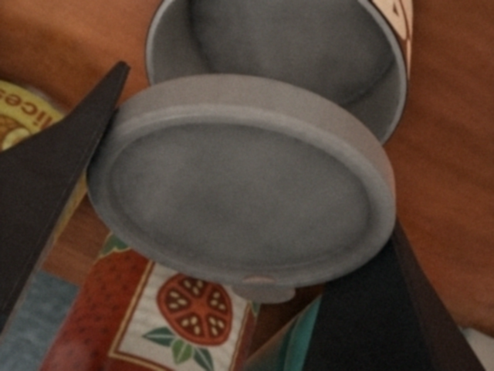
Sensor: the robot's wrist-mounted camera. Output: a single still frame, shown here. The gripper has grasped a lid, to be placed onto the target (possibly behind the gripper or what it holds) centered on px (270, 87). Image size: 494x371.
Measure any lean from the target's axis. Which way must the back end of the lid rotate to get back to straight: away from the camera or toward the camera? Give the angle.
Toward the camera, 6°
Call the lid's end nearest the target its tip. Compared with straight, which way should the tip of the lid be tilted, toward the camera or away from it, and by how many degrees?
Away from the camera, 6°
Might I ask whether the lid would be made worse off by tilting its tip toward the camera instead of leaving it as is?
Yes
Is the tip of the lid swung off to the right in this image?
No.
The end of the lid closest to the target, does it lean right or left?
It leans left.
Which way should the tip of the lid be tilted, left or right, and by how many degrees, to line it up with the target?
Right, 7 degrees
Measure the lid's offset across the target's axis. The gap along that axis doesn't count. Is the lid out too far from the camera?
Yes
